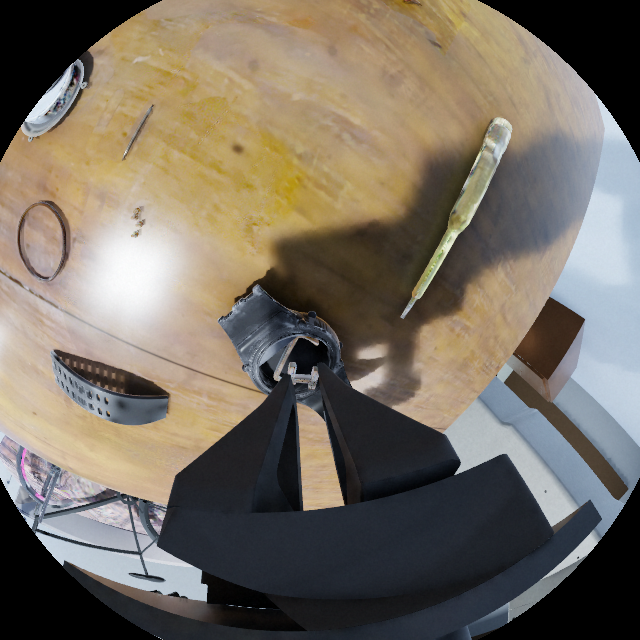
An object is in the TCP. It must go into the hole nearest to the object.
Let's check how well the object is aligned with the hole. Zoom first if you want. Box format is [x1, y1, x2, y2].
[210, 250, 380, 420]
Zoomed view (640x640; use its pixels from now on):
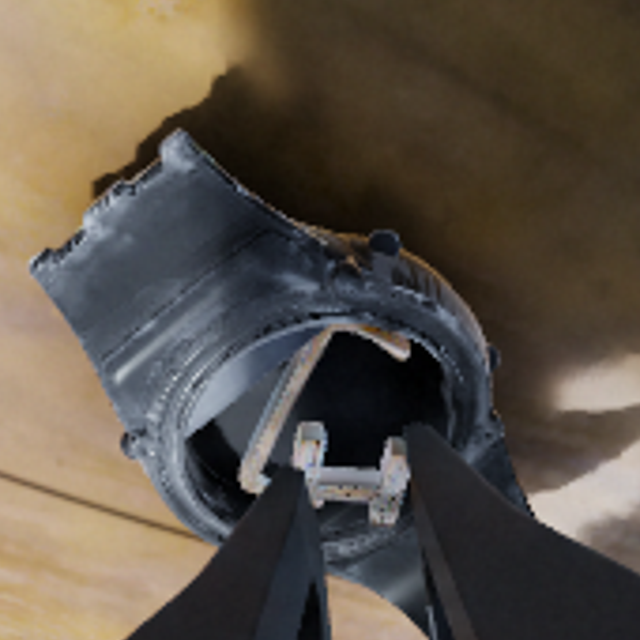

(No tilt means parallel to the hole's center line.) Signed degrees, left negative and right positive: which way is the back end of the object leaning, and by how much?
-9°

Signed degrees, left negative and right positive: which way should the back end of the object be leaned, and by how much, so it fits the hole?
+9°

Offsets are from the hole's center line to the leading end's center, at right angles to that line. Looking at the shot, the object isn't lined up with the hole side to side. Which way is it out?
Right

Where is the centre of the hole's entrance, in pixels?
(325, 443)

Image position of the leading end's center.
(347, 467)

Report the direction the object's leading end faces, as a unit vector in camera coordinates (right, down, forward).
[-0.12, -0.50, 0.86]

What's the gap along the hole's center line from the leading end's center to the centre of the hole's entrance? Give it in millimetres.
5.3 mm

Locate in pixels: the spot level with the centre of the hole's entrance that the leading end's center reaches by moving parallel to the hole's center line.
(338, 440)
